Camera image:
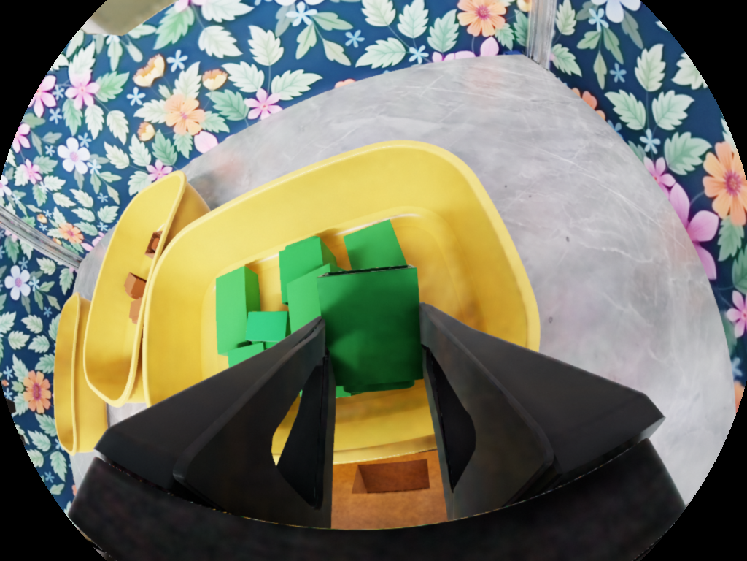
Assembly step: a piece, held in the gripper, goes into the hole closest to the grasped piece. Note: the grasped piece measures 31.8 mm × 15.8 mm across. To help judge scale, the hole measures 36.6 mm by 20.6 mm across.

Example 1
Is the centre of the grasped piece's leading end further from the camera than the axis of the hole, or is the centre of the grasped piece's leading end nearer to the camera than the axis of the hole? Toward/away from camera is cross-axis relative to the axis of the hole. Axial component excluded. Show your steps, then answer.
Leading end at (378, 384), hole at (390, 476)
Gap along the axis ≈ 57.2 mm
Pushed straight in, it lands at (400, 479)
Its miss has a component of 4.6 px nearer to the camera
Scale that way ≈ 1.45 px/mm
Offset = 4.6 / 1.45 = 3.2 mm
=> Nearer

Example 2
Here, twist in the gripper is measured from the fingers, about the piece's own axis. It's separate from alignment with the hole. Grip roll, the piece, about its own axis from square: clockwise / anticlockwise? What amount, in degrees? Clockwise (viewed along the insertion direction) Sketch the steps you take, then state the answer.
Across its leading end, its midline runs from (343, 386) to (414, 381)
Square in the fingers, that would run from (343, 387) to (414, 381)
So it's rolled about 0°
=> 0°

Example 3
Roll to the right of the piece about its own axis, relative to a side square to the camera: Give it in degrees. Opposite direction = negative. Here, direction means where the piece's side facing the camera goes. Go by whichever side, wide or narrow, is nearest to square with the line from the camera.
-3

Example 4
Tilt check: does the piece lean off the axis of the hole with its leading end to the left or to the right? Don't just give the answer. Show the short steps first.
Leading end at (378, 384)
30 mm back along its center line: (370, 307)
If it were straight, that would be at (363, 309)
The difference has a component of 7.8 px to the right
At about 2.91 px/mm, that's 7.8 / 2.91 = 2.7 mm
Its back end leans asin(2.7 / 30) = 5° that way, so its leading end points to the left
=> Left

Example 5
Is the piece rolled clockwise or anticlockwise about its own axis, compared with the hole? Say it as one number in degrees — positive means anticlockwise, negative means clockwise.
5
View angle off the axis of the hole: 41°
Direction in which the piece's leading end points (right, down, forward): [0.10, 0.99, 0.12]
